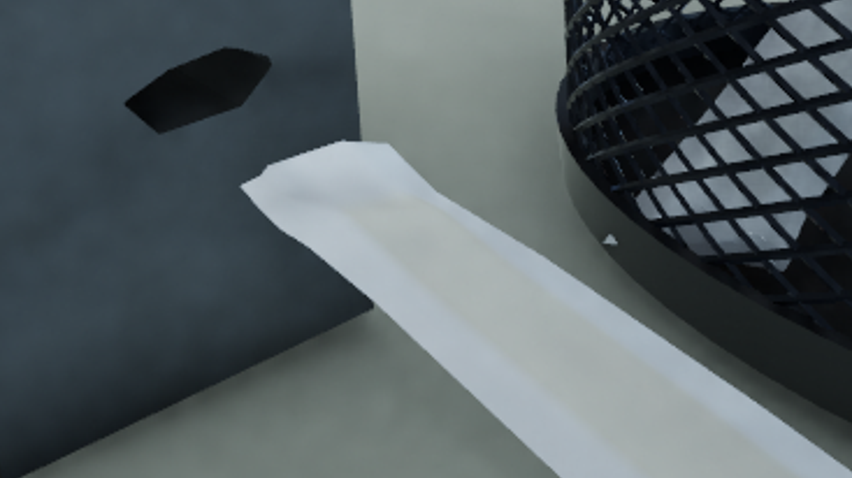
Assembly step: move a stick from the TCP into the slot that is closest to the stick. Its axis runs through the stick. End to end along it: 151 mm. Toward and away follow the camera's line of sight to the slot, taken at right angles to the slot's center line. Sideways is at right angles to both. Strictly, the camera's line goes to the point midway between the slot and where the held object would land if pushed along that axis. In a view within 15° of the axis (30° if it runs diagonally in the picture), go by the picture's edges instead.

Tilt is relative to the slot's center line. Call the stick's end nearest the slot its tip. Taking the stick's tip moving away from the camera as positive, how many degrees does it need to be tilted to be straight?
-6.4°

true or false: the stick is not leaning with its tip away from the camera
false

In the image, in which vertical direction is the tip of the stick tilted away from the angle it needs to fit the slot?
Up

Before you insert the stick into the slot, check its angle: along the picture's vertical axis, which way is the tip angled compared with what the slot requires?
Up

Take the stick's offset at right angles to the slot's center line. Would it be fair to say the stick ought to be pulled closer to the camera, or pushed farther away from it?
pushed

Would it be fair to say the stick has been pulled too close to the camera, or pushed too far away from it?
pulled

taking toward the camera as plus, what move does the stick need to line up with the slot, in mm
-1.6 mm
